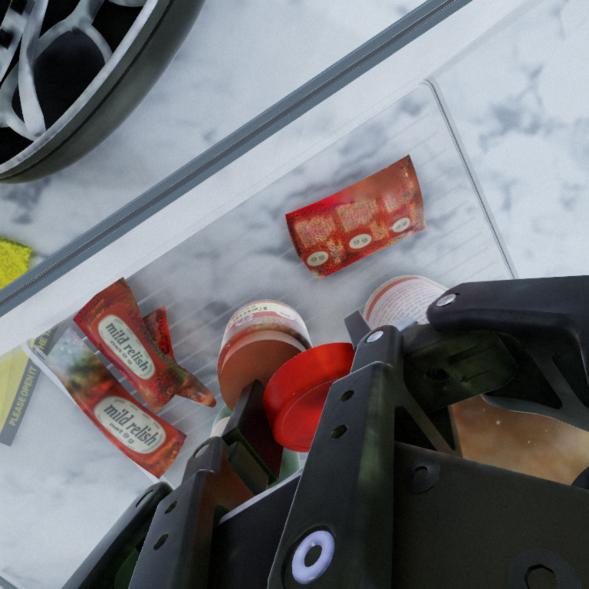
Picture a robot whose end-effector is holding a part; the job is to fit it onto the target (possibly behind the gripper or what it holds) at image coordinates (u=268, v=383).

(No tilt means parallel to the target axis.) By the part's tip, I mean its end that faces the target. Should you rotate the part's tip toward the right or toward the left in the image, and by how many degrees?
Toward the right, 9°
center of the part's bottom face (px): (320, 386)
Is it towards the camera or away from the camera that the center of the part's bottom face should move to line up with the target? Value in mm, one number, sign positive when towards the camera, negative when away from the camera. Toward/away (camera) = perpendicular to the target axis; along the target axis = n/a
-3
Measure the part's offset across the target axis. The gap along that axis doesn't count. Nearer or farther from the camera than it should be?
nearer
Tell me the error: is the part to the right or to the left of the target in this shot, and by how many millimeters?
To the right, 20 millimeters
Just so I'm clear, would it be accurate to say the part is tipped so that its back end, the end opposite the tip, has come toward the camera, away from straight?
No
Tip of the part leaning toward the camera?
Yes
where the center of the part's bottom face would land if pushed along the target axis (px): (314, 367)
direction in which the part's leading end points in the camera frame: [-0.30, -0.56, 0.77]
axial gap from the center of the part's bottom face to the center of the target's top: 15 mm
